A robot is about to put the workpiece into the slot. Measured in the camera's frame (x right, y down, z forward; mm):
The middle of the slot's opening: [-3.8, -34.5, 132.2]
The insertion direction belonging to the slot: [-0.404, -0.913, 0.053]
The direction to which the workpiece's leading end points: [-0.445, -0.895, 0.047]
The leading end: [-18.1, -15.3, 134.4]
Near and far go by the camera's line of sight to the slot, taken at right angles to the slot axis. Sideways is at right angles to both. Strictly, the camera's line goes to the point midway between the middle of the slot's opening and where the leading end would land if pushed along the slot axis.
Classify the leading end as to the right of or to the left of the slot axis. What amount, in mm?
Left, 20.8 mm
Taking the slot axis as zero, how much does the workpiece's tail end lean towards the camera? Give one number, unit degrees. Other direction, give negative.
0
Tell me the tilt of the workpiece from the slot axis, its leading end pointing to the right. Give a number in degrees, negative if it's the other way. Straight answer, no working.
-3
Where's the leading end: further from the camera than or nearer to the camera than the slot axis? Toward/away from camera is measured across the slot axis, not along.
Further
